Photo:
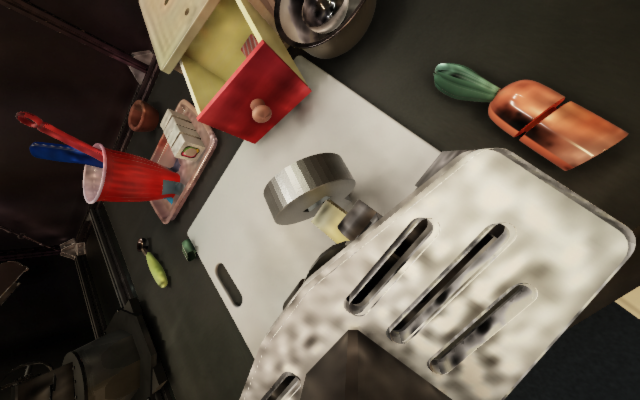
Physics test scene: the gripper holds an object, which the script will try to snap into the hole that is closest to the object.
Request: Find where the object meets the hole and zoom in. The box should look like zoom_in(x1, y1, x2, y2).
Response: zoom_in(270, 140, 370, 240)
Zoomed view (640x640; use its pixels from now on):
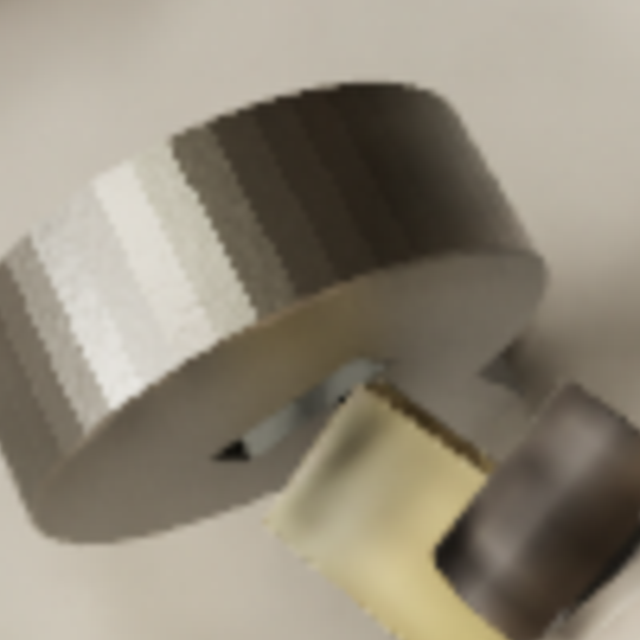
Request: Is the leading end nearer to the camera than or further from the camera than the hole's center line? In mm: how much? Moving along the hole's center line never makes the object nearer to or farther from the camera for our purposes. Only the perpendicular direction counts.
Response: Unclear from this view: somewhere between 1.0 mm nearer and 13.0 mm further. I'd look again from closer, or from another side.
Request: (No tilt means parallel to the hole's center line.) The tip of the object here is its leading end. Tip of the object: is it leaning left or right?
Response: Left.
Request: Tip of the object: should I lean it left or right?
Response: Right.
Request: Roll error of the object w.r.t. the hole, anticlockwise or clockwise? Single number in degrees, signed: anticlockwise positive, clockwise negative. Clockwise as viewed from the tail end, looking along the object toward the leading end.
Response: -1
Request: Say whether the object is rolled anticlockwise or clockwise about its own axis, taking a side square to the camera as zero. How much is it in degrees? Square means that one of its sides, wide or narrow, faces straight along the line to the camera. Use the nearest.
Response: Anticlockwise, 18°
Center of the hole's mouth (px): [299, 412]
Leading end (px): [322, 450]
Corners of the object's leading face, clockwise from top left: [357, 380], [382, 377], [290, 514], [261, 524]
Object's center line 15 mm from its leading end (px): [406, 517]
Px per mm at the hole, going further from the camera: 2.0
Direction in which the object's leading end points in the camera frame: [-0.76, -0.59, 0.28]
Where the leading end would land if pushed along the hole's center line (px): [306, 418]
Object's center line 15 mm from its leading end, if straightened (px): [371, 546]
